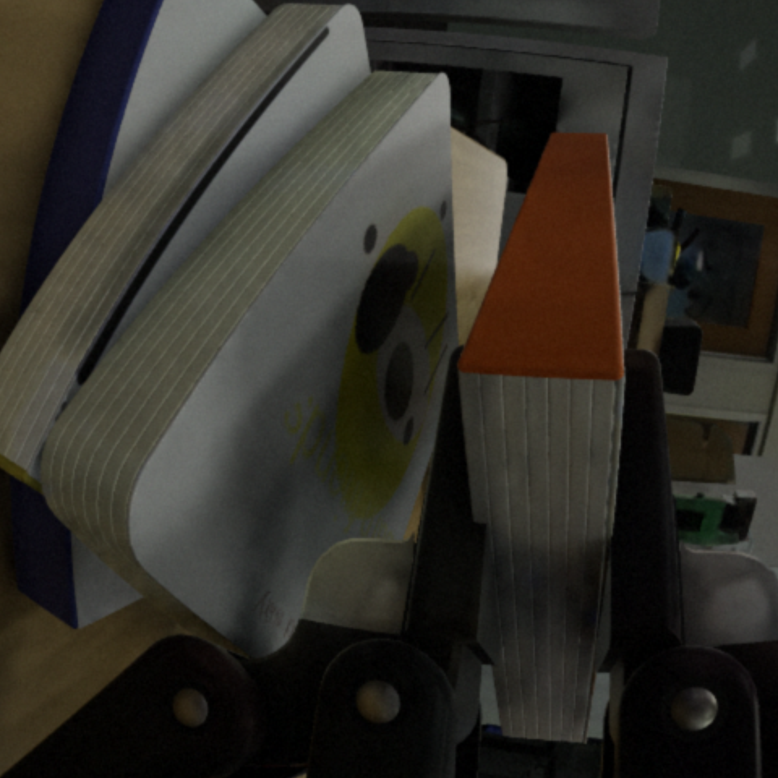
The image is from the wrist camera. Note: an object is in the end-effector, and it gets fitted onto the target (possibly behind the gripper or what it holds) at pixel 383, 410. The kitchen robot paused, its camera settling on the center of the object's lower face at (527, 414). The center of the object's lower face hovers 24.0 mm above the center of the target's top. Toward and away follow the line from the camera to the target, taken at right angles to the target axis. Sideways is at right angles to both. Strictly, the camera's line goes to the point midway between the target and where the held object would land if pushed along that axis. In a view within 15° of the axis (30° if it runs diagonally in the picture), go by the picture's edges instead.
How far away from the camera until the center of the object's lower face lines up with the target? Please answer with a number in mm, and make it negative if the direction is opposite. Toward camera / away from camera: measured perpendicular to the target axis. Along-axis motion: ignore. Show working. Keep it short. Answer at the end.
Leading end at (527, 414), target at (383, 410)
Gap along the axis ≈ 24.0 mm
Pushed straight on, it lands at (407, 393)
Its miss has a component of 20.6 px away from the camera
Scale that way ≈ 1.5 px/mm
Offset = 20.6 / 1.5 = 13.7 mm
=> -13.7

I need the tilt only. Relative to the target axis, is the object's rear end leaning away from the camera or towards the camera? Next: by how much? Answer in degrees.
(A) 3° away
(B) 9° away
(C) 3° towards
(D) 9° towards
C

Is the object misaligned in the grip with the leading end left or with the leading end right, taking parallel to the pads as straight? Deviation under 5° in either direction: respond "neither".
left

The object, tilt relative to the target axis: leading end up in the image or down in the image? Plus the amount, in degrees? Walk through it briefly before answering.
Leading end at (527, 414)
10 mm back along its center line: (579, 416)
If it were straight, that would be at (578, 421)
The difference has a component of 5.3 px up in the image
At about 5.15 px/mm, that's 5.3 / 5.15 = 1.0 mm
Its rear end leans asin(1.0 / 10) = 6° that way, so its leading end points down in the image
=> 6° down

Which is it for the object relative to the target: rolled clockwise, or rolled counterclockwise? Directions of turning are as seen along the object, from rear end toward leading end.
clockwise

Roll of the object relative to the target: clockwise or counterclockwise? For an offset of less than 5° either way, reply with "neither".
clockwise
